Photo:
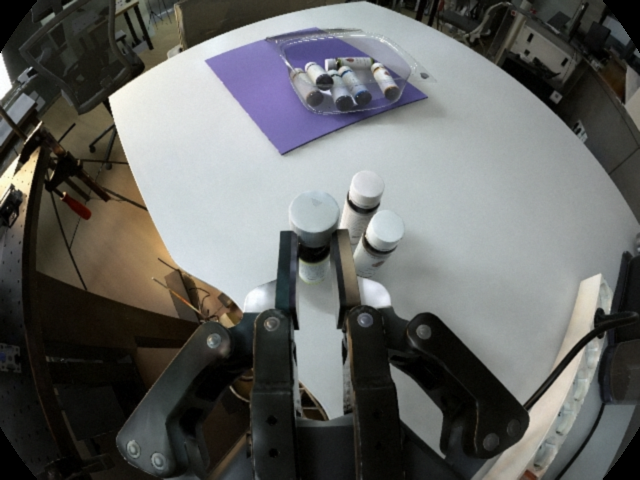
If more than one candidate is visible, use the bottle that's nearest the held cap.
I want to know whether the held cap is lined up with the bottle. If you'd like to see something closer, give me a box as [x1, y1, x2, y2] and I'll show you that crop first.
[250, 180, 350, 280]
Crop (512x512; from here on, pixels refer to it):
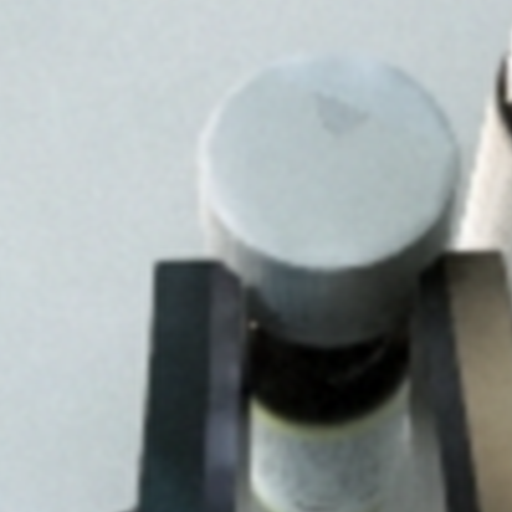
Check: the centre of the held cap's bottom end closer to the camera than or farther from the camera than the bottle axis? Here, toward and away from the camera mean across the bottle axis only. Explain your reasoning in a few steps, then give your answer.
Leading end at (326, 236), bottle at (322, 301)
Gap along the axis ≈ 31.5 mm
Pushed straight on, it lands at (325, 360)
Its miss has a component of 59.0 px closer to the camera
Scale that way ≈ 8.32 px/mm
Offset = 59.0 / 8.32 = 7.1 mm
Answer: Closer
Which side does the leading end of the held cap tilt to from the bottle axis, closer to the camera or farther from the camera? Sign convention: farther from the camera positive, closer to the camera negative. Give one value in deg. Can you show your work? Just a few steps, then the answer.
If it were straight, the held cap would be seen about 26° from end-on
It's seen about 29° from end-on
Its back end leans 29 - 26 = 3° farther from the camera, so its leading end points closer to the camera
Answer: -3
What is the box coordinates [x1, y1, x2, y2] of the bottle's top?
[251, 237, 393, 368]
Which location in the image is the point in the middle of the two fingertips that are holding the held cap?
(330, 329)
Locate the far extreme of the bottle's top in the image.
(323, 236)
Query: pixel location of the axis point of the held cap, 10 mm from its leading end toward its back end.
(328, 177)
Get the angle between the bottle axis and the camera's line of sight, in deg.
23°
